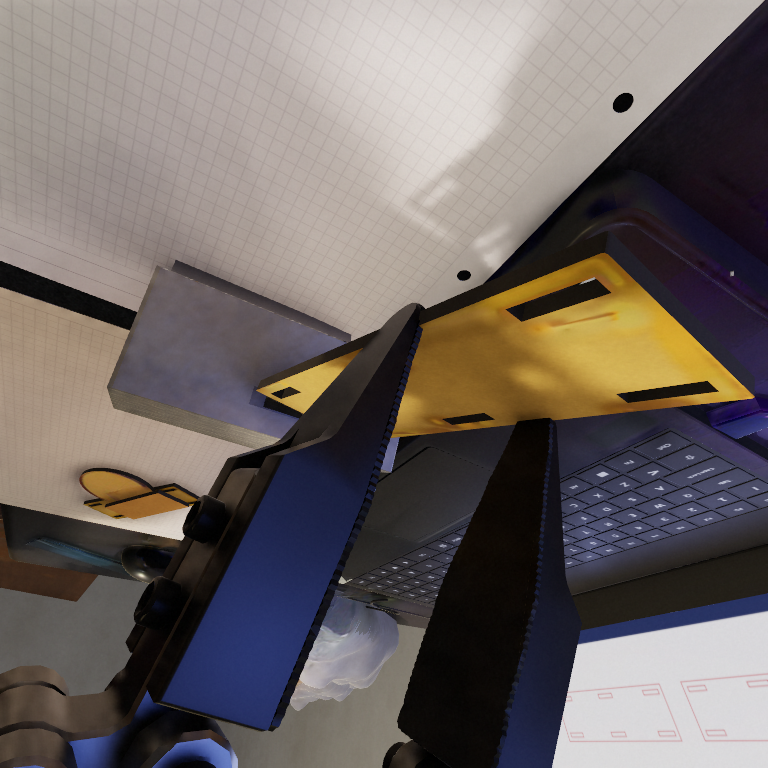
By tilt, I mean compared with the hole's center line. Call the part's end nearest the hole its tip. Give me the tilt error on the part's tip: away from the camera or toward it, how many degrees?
Toward the camera, 8°
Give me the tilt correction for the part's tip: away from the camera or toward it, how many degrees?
Away from the camera, 8°
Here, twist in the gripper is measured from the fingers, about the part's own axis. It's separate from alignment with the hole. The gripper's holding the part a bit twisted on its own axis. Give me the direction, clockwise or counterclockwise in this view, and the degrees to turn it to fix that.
Clockwise, 5°
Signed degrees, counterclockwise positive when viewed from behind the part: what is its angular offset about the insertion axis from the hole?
-6
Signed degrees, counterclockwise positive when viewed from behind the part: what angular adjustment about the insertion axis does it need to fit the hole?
+6
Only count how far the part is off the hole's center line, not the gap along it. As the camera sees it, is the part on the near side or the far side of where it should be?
the near side
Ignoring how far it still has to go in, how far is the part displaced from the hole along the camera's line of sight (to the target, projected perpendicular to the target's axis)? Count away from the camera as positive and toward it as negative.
-5.0 mm
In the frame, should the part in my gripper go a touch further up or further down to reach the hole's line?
down
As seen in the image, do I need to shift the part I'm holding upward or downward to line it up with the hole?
downward
